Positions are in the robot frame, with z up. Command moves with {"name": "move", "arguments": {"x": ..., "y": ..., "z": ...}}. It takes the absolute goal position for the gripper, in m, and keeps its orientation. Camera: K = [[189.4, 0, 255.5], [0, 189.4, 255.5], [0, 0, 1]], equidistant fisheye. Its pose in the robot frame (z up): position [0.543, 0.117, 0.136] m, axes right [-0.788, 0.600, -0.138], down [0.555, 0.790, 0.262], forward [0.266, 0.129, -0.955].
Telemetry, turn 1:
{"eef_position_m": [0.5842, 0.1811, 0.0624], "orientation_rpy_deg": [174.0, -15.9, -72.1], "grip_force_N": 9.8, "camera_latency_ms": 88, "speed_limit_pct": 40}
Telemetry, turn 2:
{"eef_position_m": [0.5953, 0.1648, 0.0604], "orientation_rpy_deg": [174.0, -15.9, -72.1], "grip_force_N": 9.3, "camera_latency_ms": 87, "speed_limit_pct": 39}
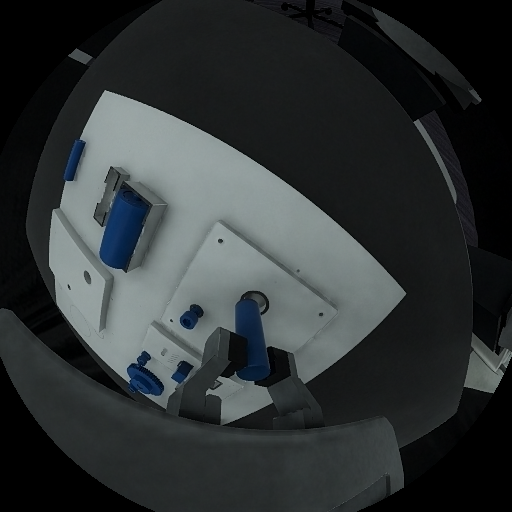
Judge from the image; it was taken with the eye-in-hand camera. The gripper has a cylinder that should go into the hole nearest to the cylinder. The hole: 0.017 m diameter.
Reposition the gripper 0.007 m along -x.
{"name": "move", "arguments": {"x": 0.5883, "y": 0.1648, "z": 0.0604}}
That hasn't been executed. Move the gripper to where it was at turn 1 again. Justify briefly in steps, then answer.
Now at [0.5953, 0.1648, 0.0604]
Move by [-0.0111, 0.0163, 0.0020]
x: 0.5953 - 0.0111 = 0.5842
y: 0.1648 + 0.0163 = 0.1811
z: 0.0604 + 0.0020 = 0.0624
Answer: {"name": "move", "arguments": {"x": 0.5842, "y": 0.1811, "z": 0.0624}}
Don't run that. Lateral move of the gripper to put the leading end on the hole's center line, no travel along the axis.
{"name": "move", "arguments": {"x": 0.5961, "y": 0.1704, "z": 0.0604}}
